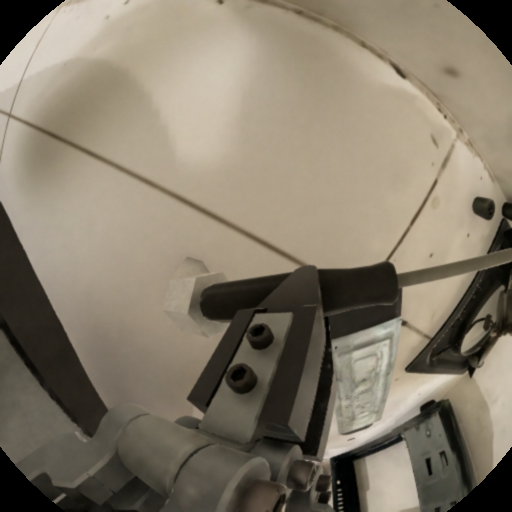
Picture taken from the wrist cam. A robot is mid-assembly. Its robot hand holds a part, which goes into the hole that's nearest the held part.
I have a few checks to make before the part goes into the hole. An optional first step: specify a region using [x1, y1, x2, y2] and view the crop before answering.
[110, 190, 330, 410]
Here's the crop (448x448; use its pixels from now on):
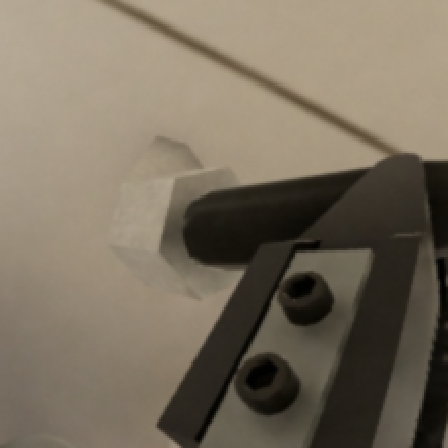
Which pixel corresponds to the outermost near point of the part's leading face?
(177, 229)
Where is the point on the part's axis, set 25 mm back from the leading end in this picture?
(297, 224)
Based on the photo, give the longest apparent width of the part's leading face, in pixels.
70
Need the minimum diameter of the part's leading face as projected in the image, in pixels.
44
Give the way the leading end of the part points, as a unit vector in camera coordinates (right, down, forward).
[-0.89, 0.17, 0.42]
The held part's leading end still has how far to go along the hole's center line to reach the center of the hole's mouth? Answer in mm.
5.8 mm
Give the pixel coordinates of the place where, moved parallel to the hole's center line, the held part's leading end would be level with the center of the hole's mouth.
(186, 231)
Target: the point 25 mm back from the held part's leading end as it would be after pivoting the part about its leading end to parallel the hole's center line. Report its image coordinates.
(279, 234)
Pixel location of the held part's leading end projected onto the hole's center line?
(230, 232)
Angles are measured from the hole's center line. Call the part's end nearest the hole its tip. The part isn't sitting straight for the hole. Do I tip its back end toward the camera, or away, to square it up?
Toward
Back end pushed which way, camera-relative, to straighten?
Toward the camera.
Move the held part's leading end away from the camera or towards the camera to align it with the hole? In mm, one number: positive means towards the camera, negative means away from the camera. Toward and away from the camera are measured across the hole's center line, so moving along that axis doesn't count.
-9.0
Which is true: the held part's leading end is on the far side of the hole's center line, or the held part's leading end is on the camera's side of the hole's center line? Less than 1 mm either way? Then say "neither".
Camera's side
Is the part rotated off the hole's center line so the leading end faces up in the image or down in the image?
Down
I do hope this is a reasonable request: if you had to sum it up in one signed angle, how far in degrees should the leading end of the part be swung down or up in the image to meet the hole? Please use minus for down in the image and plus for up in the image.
+5°
